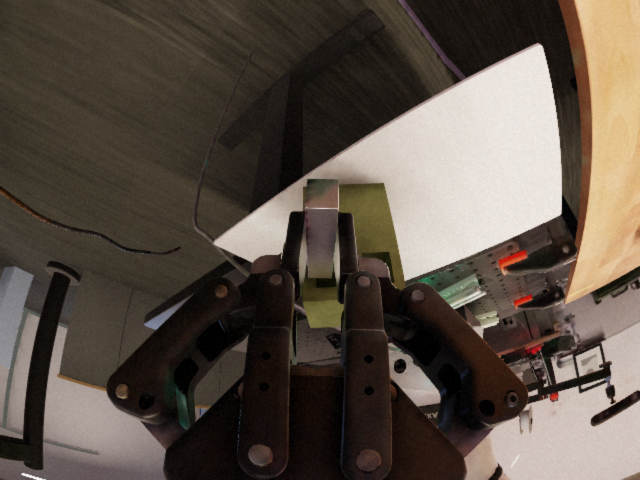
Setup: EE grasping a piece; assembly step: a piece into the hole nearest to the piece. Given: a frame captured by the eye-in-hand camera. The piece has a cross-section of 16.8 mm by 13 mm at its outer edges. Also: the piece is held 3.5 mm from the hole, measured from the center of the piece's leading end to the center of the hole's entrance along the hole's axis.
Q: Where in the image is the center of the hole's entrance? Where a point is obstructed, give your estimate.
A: (327,270)
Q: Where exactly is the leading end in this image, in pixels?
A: (320,265)
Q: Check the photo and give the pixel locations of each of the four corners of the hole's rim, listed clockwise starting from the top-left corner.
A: (312,255), (341,254), (343,286), (313,287)
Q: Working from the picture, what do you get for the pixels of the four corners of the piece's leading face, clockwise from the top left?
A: (309,252), (332,253), (331,279), (308,278)
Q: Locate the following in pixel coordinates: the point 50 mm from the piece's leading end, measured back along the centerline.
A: (321,206)
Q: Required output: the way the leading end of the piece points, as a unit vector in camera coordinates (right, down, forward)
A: [-0.01, 0.56, 0.83]
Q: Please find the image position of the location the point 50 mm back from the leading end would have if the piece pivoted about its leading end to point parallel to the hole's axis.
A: (314,208)
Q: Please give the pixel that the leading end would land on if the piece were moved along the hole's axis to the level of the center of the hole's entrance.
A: (320,268)
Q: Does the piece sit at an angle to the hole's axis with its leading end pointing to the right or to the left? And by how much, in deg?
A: Left, 3°
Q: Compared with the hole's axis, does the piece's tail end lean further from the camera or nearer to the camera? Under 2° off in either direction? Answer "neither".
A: neither
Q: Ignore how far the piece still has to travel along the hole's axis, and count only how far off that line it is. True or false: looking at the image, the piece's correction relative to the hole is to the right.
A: True
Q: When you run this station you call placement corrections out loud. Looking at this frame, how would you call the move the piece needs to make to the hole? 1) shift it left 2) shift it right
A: 2
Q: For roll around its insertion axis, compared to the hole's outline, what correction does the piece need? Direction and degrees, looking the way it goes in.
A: Counterclockwise 4°
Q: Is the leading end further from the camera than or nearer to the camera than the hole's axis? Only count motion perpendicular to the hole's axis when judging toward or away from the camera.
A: Further
